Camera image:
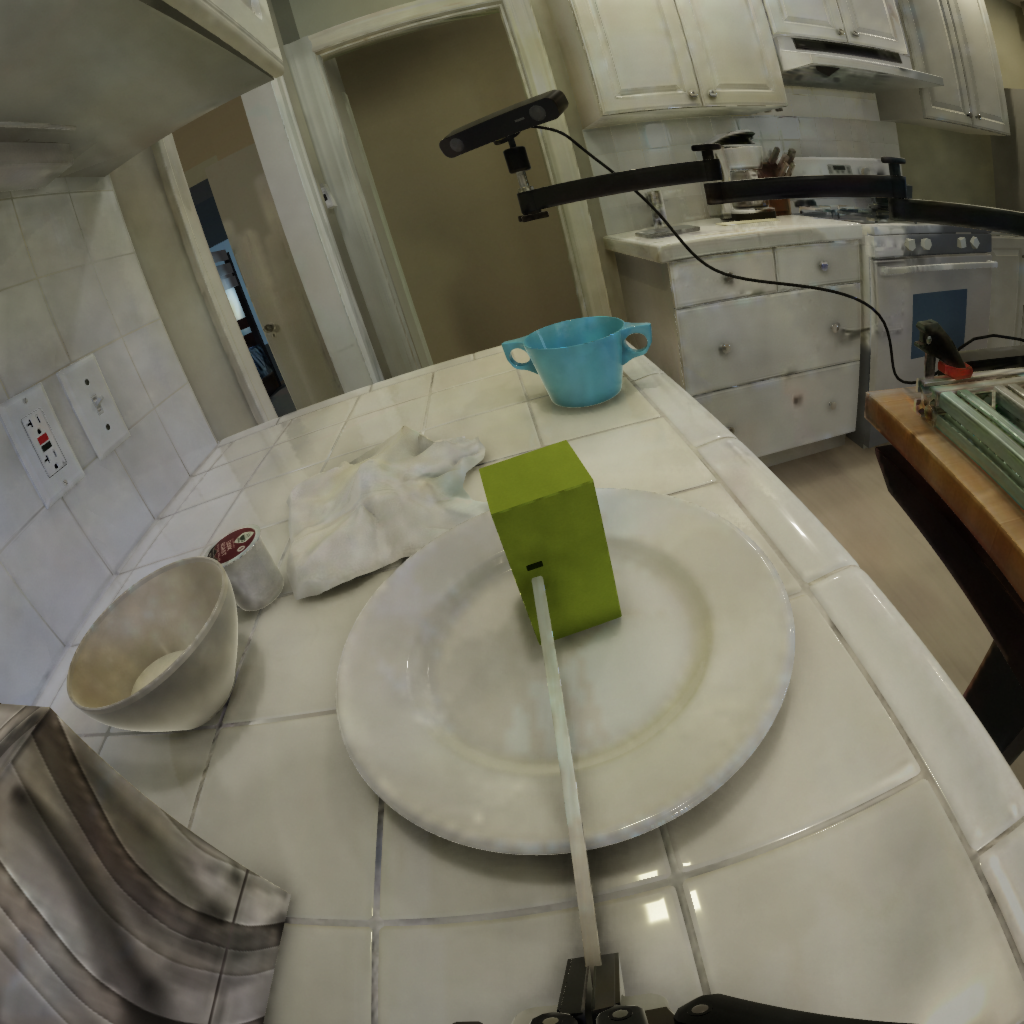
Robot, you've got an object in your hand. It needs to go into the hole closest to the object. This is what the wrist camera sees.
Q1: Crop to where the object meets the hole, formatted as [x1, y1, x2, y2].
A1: [490, 540, 590, 640]
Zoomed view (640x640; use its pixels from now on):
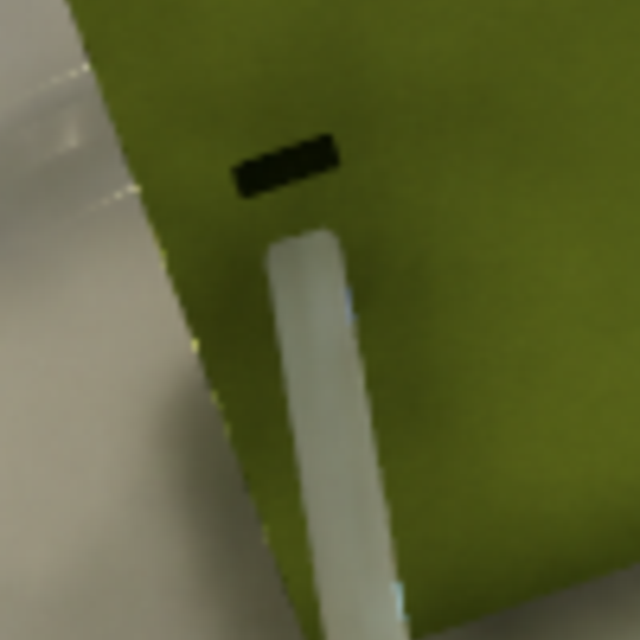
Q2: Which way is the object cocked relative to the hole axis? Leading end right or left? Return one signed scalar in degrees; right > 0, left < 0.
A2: 9
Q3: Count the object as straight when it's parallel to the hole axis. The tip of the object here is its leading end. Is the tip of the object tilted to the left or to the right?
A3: The tip is tilted to the right.
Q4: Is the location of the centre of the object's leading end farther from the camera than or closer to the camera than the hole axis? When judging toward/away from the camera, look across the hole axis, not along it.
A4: Farther
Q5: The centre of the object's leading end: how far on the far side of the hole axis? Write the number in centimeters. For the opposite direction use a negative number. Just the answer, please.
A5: 0.3
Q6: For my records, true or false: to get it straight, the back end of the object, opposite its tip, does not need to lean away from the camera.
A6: True
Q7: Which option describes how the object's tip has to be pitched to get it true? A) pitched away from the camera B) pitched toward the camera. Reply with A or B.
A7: A
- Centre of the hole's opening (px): (286,166)
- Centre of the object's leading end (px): (301,240)
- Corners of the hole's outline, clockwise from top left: (229,166), (331,131), (342,166), (241,200)
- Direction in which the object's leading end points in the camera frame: [-0.09, -0.73, 0.68]
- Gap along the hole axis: 0.4 cm
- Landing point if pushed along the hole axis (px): (288,202)
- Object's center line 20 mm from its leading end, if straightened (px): (372,446)
